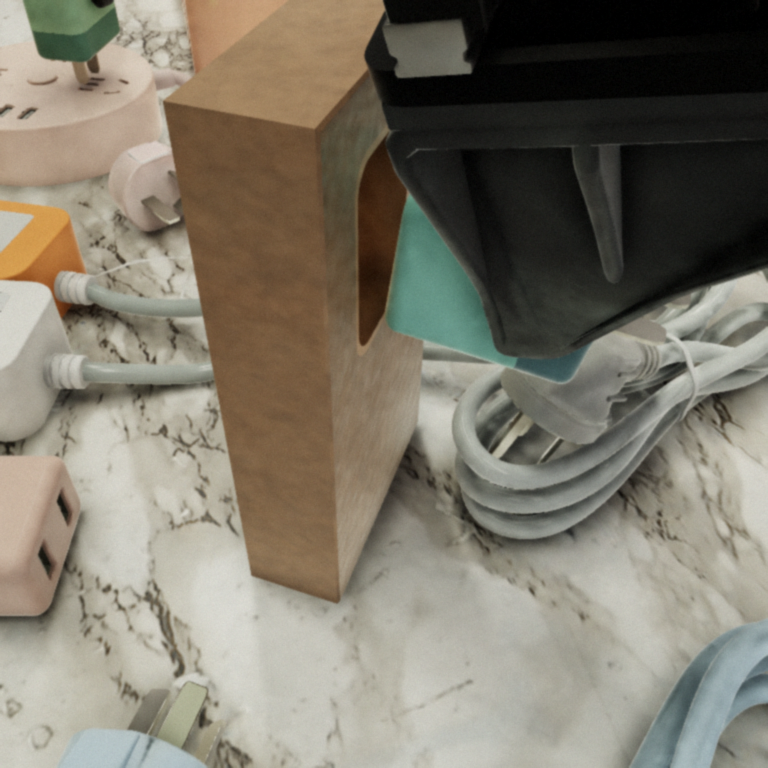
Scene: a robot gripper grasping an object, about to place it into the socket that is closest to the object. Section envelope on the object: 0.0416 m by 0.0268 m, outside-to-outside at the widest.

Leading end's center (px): (406, 236)
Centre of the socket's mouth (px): (383, 234)
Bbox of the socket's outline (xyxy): [357, 101, 410, 358]
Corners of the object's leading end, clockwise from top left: (435, 129), (409, 259), (379, 332), (401, 204)
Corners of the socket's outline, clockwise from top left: (410, 101), (403, 278), (359, 358), (357, 173)
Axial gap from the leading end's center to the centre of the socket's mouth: 4.4 mm
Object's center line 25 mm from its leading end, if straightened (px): (515, 259)
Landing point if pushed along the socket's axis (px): (387, 232)
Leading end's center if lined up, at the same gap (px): (402, 238)
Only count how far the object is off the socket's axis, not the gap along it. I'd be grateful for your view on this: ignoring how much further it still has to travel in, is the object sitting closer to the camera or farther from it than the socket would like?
farther
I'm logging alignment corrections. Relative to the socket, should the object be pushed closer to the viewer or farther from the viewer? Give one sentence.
It should be pushed closer to the viewer.
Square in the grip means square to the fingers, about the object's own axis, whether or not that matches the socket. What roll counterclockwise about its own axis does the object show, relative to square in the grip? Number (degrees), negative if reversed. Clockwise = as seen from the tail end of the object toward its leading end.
-5
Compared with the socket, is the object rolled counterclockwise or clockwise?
Counterclockwise
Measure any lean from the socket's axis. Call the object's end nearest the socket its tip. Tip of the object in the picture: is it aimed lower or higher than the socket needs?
higher
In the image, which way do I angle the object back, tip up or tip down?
Tip down
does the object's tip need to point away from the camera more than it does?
yes
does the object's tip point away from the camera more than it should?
no
